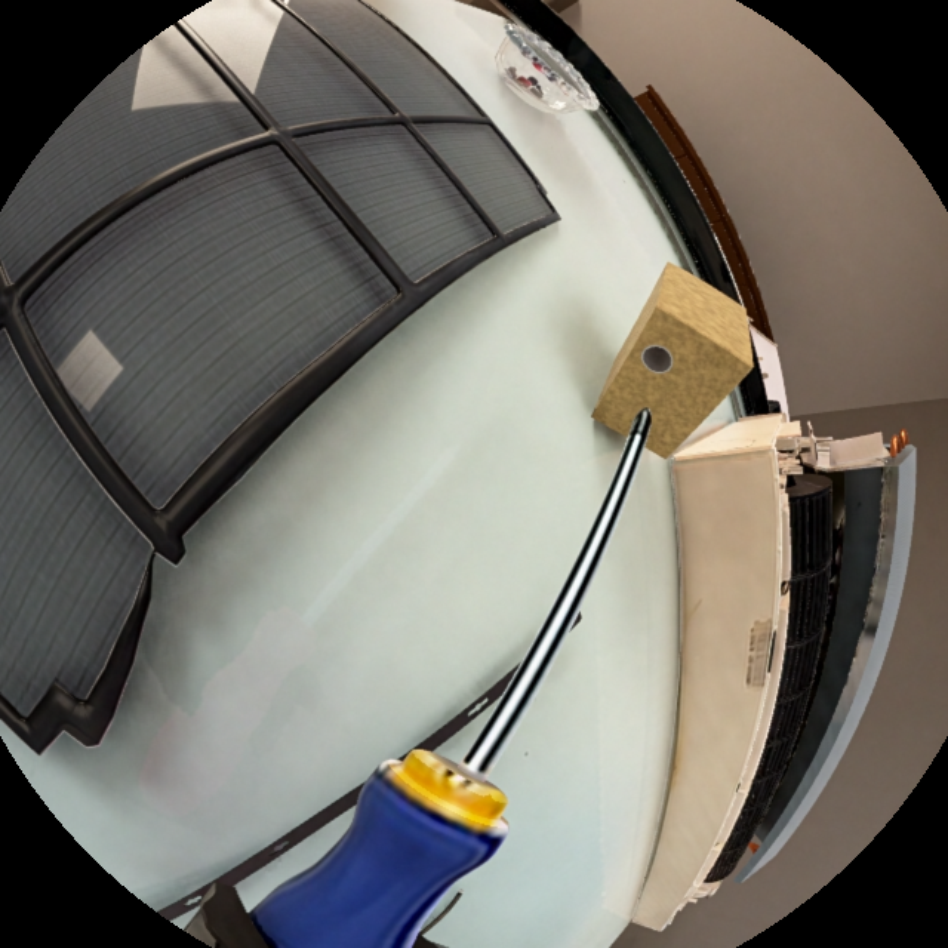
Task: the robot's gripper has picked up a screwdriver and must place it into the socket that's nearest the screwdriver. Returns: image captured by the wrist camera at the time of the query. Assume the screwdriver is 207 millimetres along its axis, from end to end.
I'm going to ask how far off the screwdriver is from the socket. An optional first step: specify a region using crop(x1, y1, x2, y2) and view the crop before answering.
crop(540, 270, 760, 490)
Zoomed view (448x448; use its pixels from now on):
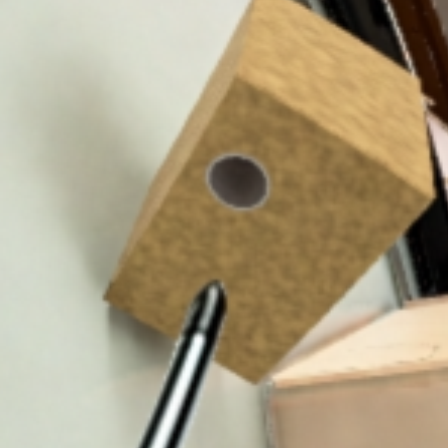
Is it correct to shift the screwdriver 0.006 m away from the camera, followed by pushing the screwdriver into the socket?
Not yet. Swing the screwdriver's tail end 5.9° away from the camera, pivoting on its leading end. Then make that move, and slide it straight in.
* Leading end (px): (216, 283)
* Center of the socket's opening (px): (238, 182)
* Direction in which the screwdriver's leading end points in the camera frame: [0.51, -0.68, 0.53]
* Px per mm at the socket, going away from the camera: 4.6
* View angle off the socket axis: 34.5°
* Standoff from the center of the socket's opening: 0.034 m
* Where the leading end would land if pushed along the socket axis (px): (248, 158)
